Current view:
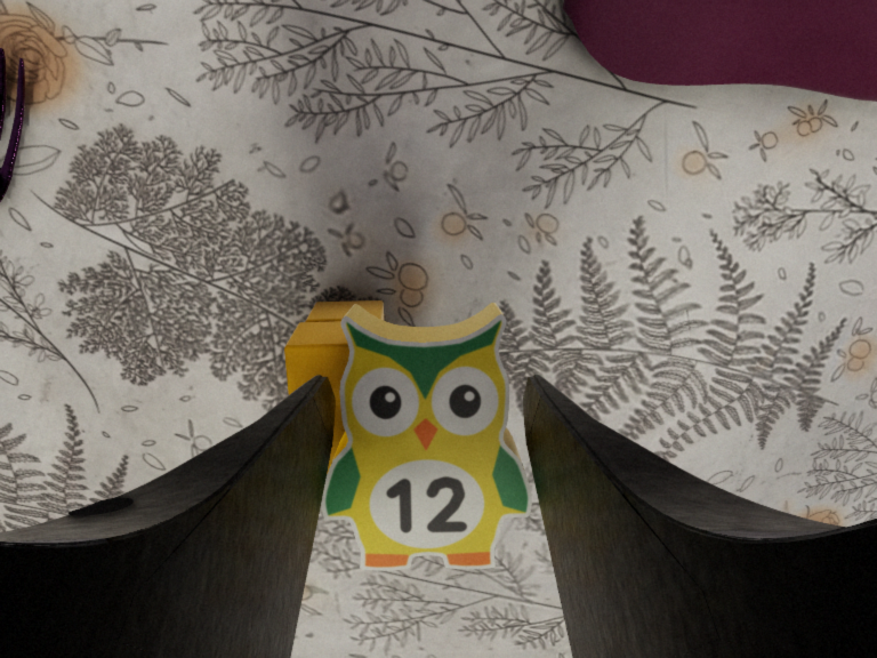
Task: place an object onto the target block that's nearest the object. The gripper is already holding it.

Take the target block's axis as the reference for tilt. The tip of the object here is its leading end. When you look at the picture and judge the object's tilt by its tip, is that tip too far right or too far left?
The tip is too far right.
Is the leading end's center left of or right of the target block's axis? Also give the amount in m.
Right, 0.0265 m
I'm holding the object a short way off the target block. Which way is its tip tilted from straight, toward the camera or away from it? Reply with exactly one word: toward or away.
away
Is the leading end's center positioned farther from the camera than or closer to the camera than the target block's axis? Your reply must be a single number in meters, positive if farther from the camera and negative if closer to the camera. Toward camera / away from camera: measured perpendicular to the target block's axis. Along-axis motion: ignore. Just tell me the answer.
-0.0057
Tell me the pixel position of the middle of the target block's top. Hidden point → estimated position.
(335, 424)
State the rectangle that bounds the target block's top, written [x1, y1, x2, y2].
[282, 342, 384, 499]
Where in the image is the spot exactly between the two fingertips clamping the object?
(425, 367)
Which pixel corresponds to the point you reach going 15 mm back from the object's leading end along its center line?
(425, 443)
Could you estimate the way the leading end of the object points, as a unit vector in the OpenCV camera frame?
[-0.01, -0.21, 0.98]
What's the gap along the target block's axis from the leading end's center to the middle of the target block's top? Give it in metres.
0.0071 m
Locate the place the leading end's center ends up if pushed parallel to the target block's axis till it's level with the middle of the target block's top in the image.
(425, 411)
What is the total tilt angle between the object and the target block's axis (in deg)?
6°
